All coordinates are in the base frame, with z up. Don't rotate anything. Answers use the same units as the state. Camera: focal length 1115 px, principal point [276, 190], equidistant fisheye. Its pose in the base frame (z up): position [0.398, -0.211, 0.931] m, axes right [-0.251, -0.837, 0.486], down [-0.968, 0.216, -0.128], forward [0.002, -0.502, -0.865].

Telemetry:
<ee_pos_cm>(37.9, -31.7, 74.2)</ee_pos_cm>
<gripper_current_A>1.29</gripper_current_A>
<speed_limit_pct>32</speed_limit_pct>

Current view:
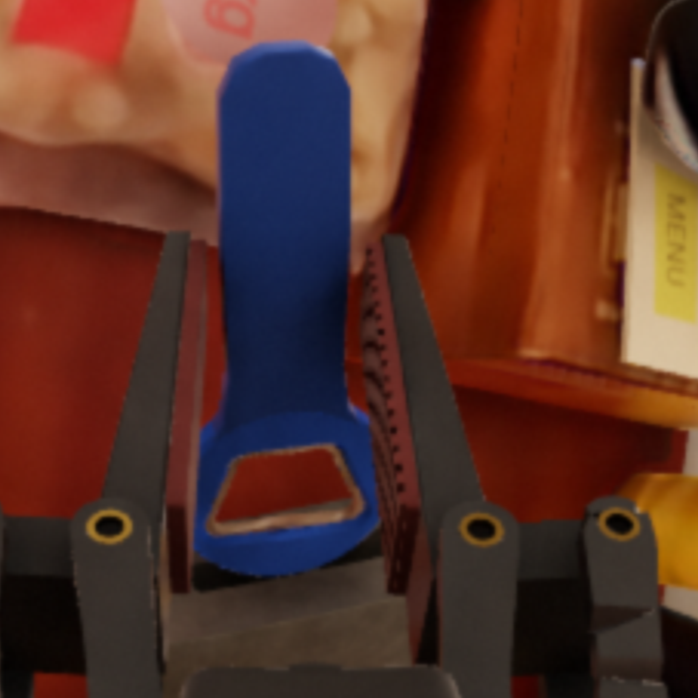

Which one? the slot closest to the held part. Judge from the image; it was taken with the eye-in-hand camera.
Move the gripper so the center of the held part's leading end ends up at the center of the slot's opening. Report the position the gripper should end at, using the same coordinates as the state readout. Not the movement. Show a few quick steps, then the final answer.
Now at (37.9, -31.7, 74.2)
Move by (-0.3, -0.8, -0.9)
x: 37.9 - 0.3 = 37.6
y: -31.7 - 0.8 = -32.5
z: 74.2 - 0.9 = 73.3
Answer: (37.6, -32.5, 73.3)
